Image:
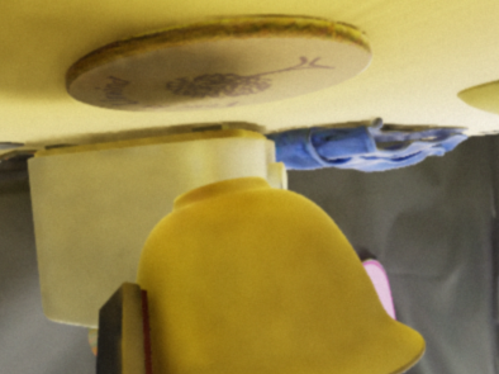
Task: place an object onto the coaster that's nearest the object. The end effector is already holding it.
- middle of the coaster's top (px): (211, 88)
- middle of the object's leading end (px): (219, 191)
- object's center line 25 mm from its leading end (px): (237, 262)
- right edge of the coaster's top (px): (361, 73)
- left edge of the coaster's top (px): (76, 101)
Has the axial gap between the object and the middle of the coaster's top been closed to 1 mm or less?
no
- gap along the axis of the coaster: 3.61 cm
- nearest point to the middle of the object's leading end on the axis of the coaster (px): (218, 192)
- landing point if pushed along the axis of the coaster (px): (212, 90)
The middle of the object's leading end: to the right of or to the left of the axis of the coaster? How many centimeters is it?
right, 0.01 cm
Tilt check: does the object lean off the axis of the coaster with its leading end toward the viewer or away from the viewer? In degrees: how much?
away, 15 deg
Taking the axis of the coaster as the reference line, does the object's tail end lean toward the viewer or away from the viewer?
toward
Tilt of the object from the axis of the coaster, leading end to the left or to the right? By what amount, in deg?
left, 10 deg
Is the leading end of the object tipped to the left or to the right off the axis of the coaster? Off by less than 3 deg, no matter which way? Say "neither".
left
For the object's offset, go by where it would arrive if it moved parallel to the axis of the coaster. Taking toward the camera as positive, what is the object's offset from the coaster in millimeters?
-3.9 mm
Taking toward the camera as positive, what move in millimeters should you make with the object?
3.9 mm
